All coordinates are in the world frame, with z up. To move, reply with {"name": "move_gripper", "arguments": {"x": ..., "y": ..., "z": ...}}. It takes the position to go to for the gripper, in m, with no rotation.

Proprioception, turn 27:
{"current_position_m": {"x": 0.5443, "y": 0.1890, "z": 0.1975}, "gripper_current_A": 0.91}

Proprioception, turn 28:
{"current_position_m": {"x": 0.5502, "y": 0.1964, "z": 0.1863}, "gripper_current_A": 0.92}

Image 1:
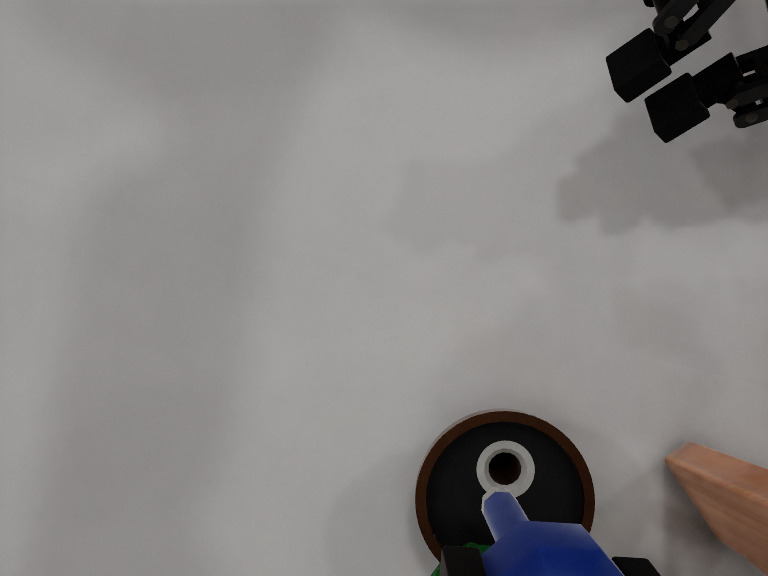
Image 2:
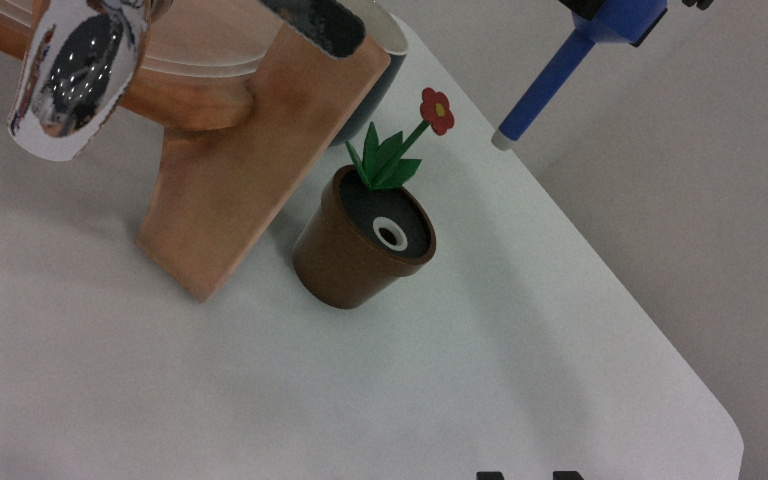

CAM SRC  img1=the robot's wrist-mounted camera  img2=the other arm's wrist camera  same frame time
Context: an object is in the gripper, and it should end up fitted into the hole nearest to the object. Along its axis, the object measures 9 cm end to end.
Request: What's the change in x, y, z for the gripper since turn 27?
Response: {"x": 0.0059, "y": 0.0074, "z": -0.0112}
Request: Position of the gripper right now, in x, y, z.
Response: {"x": 0.5502, "y": 0.1964, "z": 0.1863}
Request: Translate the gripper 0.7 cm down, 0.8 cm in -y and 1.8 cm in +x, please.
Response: {"name": "move_gripper", "arguments": {"x": 0.5682, "y": 0.1884, "z": 0.1793}}
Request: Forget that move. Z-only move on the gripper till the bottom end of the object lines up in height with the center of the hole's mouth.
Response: {"name": "move_gripper", "arguments": {"x": 0.5502, "y": 0.1964, "z": 0.1160}}
